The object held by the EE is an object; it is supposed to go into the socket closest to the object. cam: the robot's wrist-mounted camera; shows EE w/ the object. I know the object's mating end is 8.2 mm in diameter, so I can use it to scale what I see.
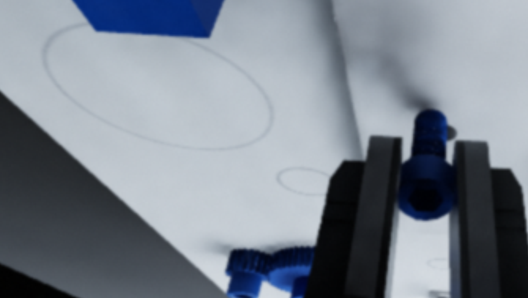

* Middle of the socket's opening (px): (440,133)
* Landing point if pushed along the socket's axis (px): (431,112)

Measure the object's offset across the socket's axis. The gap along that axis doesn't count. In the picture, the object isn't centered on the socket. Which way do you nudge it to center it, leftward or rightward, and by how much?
Rightward, 2.6 mm

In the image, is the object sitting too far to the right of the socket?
No
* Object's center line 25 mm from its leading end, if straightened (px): (423,213)
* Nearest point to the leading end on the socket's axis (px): (439,142)

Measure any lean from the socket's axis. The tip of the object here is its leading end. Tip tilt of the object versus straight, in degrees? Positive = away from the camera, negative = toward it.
+20°

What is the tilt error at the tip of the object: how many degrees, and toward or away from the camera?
20° away from the camera

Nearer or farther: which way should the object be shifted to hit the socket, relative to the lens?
Farther

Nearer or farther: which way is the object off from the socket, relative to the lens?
Nearer
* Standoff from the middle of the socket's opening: 2.9 mm
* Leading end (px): (430,121)
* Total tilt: 20°
